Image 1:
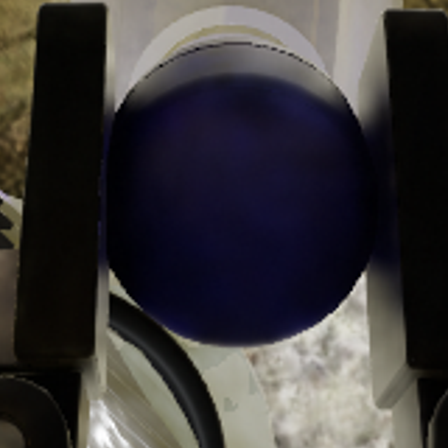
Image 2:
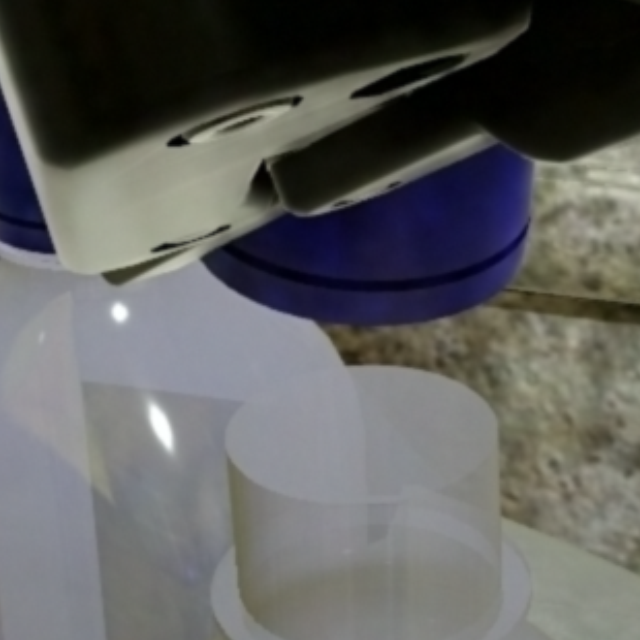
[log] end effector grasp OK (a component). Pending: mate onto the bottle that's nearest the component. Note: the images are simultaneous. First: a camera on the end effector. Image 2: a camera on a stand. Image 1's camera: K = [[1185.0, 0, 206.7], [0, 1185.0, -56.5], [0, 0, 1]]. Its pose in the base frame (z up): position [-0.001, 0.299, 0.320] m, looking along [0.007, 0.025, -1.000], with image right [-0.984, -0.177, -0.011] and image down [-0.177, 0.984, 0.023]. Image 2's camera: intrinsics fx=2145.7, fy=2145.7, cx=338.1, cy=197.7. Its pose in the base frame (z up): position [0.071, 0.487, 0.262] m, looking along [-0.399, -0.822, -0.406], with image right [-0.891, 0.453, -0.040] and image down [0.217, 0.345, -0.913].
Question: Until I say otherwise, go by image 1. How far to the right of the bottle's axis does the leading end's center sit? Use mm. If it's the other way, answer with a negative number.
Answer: 0.3
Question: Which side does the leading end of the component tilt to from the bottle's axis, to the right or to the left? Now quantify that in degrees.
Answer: 1° left
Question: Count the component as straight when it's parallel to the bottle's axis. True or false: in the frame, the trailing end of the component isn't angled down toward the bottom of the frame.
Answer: False
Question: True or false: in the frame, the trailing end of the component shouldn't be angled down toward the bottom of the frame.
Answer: True
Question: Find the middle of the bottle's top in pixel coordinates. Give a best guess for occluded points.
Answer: (230, 128)
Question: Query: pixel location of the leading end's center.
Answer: (234, 162)
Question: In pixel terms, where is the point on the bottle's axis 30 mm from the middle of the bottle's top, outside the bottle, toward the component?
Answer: (232, 177)
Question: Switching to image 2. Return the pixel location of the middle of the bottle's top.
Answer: (361, 429)
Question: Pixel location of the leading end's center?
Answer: (357, 233)
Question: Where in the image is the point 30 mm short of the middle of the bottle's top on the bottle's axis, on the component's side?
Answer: (349, 138)
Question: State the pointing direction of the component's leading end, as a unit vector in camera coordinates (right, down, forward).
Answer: [-0.06, 0.86, 0.50]
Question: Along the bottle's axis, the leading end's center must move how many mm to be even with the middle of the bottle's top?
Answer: 20.6 mm
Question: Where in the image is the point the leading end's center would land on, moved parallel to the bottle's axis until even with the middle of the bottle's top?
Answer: (365, 429)
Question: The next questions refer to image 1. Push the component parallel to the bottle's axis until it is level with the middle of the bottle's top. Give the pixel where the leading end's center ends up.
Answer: (232, 130)
